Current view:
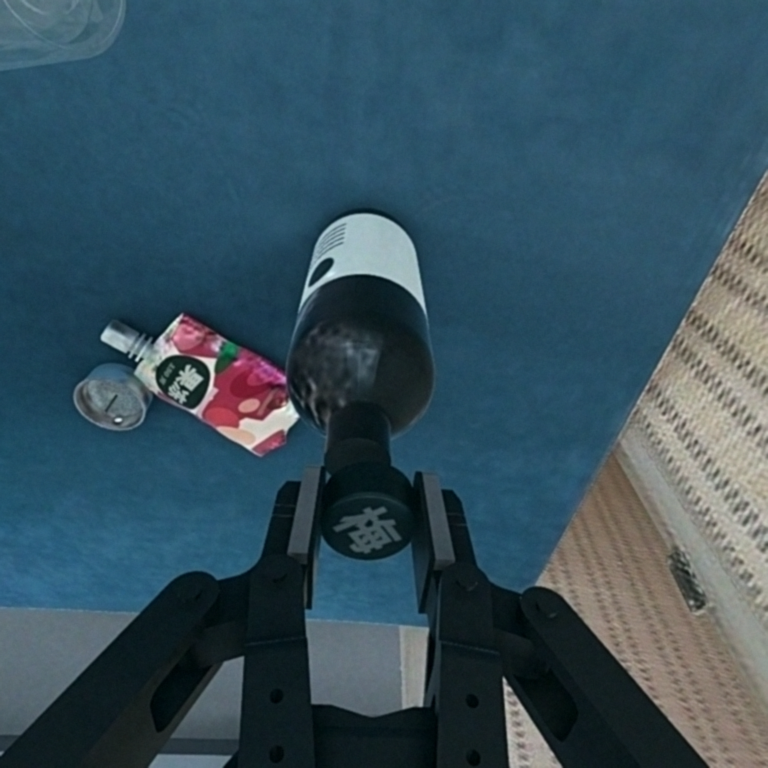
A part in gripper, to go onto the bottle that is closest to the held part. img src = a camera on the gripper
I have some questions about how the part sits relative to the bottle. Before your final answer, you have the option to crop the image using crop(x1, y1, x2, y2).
crop(270, 390, 450, 570)
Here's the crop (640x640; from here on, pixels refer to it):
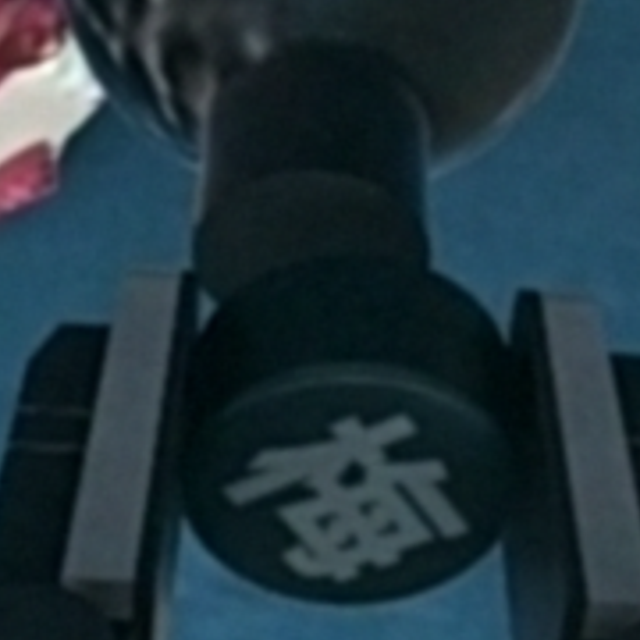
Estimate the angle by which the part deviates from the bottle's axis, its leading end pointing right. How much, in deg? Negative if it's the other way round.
0
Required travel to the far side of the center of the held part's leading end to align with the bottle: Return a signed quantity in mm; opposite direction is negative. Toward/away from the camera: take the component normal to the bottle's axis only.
-0.4
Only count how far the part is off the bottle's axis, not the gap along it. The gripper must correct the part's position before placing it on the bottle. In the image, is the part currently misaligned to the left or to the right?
To the right
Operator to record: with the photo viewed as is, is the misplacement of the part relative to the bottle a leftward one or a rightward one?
Rightward
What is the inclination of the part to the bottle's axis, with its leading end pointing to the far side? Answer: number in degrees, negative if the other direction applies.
6
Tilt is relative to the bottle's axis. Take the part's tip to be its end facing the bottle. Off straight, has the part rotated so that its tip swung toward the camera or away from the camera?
Away from the camera
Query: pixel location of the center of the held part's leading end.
(350, 374)
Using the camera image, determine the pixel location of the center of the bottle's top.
(311, 258)
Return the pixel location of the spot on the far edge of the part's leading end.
(346, 486)
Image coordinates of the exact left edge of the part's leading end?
(190, 372)
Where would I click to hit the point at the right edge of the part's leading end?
(509, 376)
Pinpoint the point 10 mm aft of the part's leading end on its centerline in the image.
(350, 455)
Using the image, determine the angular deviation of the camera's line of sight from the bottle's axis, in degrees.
47
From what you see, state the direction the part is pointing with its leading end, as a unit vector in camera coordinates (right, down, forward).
[-0.03, -0.52, 0.86]
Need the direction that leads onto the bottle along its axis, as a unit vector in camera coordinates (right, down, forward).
[-0.01, -0.61, 0.80]
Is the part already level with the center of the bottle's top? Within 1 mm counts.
no
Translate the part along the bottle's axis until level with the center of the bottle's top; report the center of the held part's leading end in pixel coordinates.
(352, 261)
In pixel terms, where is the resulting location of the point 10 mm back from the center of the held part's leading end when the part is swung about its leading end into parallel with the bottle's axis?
(349, 463)
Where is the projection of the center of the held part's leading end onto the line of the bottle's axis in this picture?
(307, 370)
